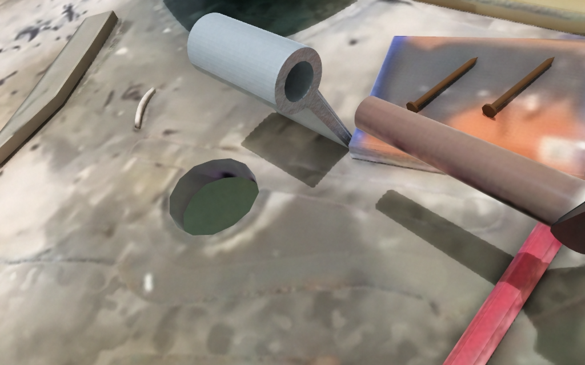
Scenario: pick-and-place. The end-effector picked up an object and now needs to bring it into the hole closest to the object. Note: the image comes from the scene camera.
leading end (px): (363, 111)
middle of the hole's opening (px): (299, 82)
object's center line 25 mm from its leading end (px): (443, 147)
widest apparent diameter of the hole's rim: 43 px
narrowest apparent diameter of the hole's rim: 26 px
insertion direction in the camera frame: [-0.72, -0.44, 0.54]
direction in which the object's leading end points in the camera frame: [-0.67, -0.45, 0.59]
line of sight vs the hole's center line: 52°

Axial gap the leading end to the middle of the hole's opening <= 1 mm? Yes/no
no
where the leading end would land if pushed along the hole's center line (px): (298, 83)

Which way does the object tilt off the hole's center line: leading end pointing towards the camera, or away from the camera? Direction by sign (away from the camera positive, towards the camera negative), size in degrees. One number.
4

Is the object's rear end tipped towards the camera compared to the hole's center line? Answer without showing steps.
yes
